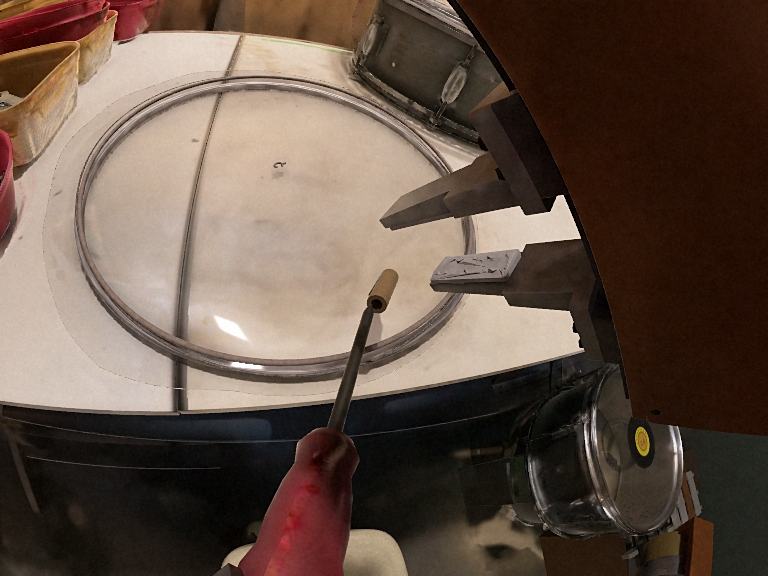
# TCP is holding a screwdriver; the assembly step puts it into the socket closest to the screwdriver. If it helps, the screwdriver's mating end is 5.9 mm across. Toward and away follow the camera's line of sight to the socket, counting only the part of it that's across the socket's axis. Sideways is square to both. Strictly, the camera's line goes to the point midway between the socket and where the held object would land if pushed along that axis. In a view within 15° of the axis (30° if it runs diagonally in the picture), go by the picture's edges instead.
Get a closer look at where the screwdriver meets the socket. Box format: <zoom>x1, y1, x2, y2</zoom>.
<zoom>310, 260, 410, 360</zoom>
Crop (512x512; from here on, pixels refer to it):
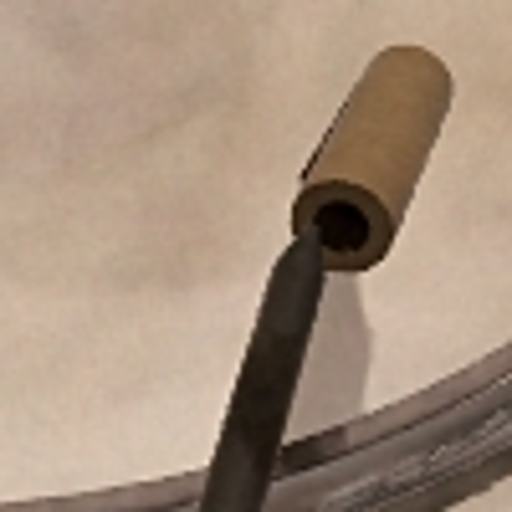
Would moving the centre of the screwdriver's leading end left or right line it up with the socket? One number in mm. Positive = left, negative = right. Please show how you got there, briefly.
Leading end at (312, 229), socket at (341, 227)
Gap along the axis ≈ 2.6 mm
Pushed straight in, it lands at (317, 218)
Its miss has a component of 25.2 px left
Scale that way ≈ 8.85 px/mm
Offset = 25.2 / 8.85 = 2.8 mm
So: -2.8
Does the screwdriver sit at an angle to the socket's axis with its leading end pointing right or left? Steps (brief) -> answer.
Leading end at (312, 229)
30 mm back along its center line: (264, 391)
If it were straight, that would be at (239, 374)
The difference has a component of 30.6 px right
At about 10.27 px/mm, that's 30.6 / 10.27 = 3.0 mm
Its back end leans asin(3.0 / 30) = 6° that way, so its leading end points left
So: Left
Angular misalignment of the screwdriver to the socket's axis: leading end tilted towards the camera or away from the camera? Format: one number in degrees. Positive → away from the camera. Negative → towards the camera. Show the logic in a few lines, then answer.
Leading end at (312, 229)
30 mm back along its center line: (264, 391)
If it were straight, that would be at (239, 374)
The difference has a component of 5.5 px away from the camera
At about 8.16 px/mm, that's 5.5 / 8.16 = 0.7 mm
Its back end leans asin(0.7 / 30) = 1° that way, so its leading end points towards the camera
So: -1
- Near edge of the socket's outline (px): (352, 204)
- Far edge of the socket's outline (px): (330, 250)
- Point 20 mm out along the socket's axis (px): (298, 318)
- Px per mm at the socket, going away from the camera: 7.6
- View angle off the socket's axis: 31°
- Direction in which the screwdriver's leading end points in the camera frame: [0.12, -0.49, 0.87]
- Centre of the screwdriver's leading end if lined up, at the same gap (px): (336, 238)
